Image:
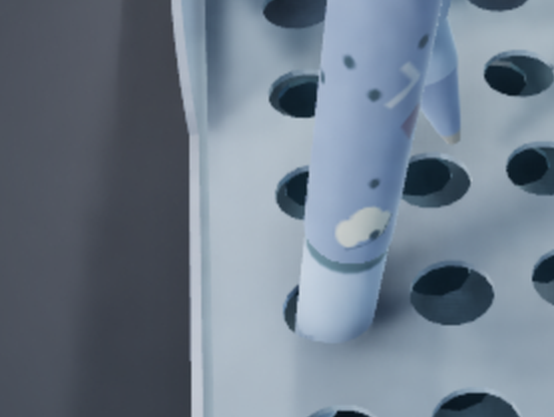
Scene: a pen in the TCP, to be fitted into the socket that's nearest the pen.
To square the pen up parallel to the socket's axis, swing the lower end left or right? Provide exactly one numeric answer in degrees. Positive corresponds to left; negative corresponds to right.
15

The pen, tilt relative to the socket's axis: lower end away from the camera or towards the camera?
towards

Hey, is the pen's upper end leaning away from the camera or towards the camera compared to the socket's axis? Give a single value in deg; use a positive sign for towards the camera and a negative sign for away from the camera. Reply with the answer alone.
-5
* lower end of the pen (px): (453, 139)
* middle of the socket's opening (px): (431, 180)
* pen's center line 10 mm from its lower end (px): (434, 86)
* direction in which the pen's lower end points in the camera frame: [0.22, 0.72, 0.66]

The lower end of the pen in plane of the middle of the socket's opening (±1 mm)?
no
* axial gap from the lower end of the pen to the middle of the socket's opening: 5.8 mm
